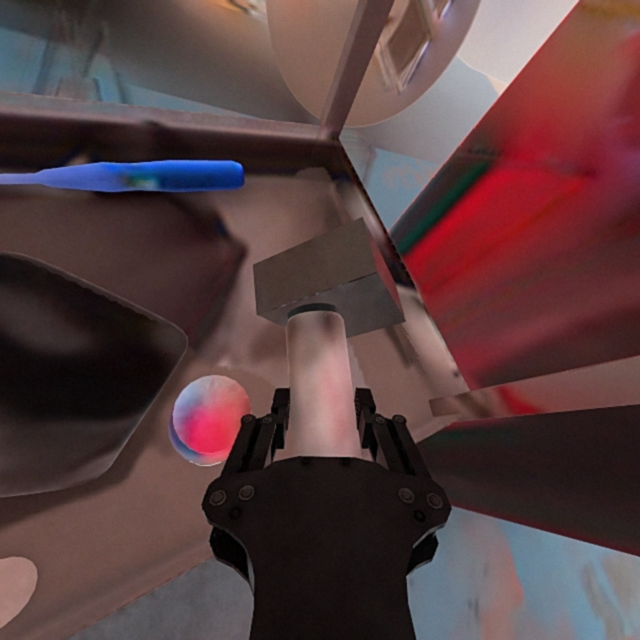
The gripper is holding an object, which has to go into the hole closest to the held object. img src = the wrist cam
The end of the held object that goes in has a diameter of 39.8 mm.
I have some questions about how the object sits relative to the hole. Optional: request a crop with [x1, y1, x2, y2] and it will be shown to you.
[130, 200, 400, 470]
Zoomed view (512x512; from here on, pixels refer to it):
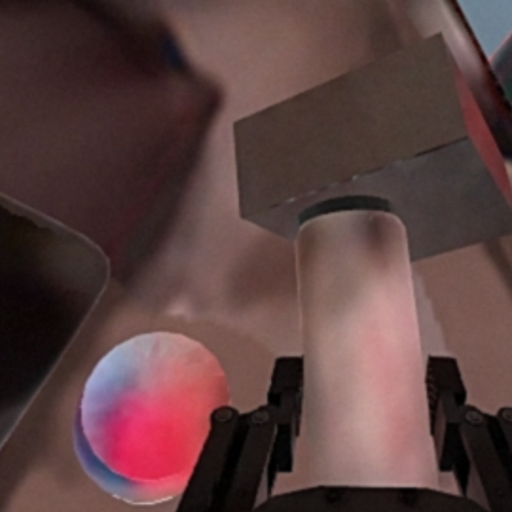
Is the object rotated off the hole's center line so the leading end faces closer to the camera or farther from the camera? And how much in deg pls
closer, 5 degrees
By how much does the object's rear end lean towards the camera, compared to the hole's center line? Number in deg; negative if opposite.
-5
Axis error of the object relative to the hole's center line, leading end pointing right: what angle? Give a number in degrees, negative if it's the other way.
3
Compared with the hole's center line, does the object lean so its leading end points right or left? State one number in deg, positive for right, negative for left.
3
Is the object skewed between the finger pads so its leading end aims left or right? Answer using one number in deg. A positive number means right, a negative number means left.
-6
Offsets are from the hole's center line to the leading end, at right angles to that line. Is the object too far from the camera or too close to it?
Too close to the camera, by 22.5 mm.
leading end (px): [349, 226]
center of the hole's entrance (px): [345, 217]
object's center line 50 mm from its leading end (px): [363, 371]
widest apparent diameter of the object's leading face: 103 px
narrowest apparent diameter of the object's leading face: 30 px
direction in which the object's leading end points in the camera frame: [-0.10, -0.95, 0.28]
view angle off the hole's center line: 68 degrees
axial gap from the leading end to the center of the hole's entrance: 12.9 mm
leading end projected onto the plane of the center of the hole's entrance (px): [344, 193]
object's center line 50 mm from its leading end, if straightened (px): [372, 369]
